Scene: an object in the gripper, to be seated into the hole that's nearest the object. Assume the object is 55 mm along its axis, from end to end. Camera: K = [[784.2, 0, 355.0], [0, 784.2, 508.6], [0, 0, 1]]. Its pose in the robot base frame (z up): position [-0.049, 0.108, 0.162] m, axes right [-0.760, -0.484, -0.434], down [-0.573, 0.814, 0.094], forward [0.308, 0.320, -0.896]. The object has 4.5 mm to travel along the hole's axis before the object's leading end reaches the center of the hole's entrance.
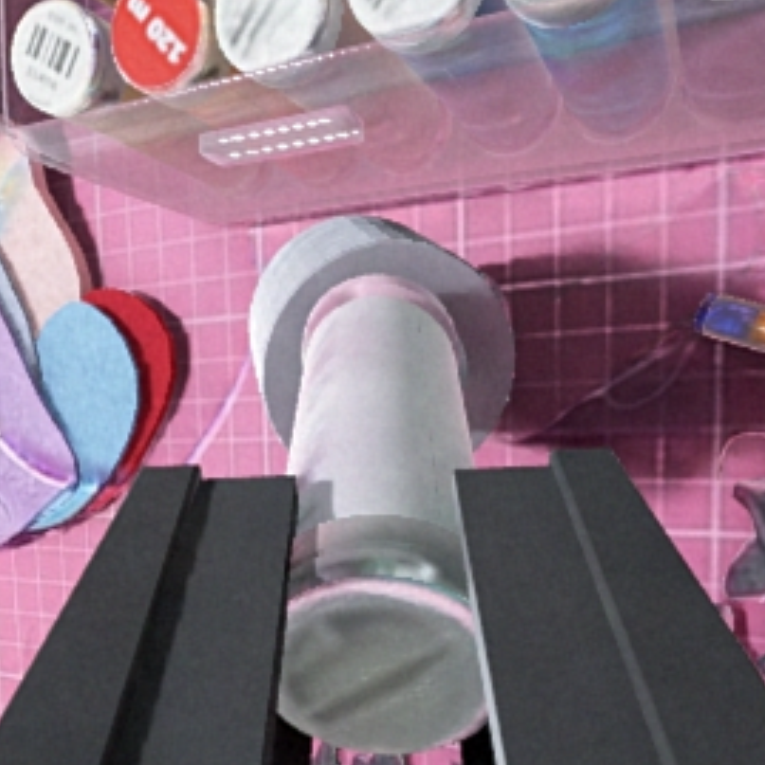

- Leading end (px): (380, 346)
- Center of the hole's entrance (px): (391, 376)
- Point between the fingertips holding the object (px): (380, 592)
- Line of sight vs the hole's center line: 21.4°
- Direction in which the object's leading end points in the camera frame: [0.03, -0.57, 0.82]
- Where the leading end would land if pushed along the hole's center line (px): (373, 337)
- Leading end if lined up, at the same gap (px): (398, 386)
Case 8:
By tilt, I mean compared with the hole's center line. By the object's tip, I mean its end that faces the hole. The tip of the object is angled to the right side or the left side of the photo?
It is angled to the right side.
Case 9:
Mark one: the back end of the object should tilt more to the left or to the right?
right
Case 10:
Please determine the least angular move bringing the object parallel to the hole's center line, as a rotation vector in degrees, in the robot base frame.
[10, -6, 8]
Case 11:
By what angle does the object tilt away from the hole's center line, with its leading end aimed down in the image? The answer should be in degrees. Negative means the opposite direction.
-8.0
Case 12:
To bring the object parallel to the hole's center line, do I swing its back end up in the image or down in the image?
Up
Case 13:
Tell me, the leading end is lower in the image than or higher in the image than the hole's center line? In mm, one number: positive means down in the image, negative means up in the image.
-5.5
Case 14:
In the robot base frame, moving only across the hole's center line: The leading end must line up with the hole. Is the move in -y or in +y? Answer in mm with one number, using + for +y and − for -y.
3.5
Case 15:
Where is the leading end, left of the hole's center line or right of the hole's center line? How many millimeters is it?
Left, 2.5 mm
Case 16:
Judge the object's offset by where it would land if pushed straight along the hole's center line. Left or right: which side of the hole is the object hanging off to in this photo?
left
